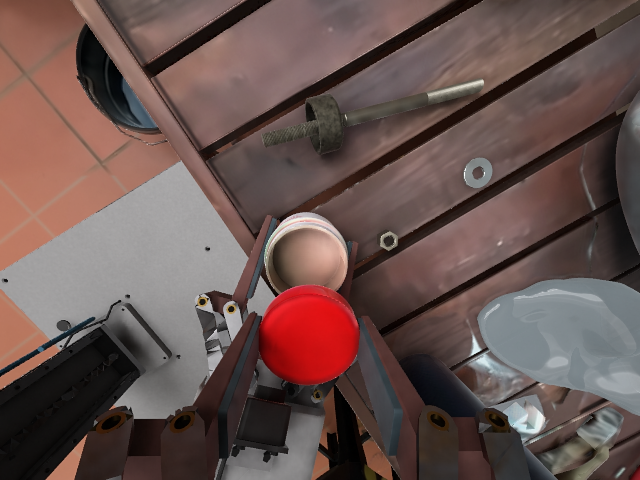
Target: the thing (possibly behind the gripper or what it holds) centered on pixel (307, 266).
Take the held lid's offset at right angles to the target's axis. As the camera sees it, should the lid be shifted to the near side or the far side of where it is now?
the near side

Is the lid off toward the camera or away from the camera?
away from the camera
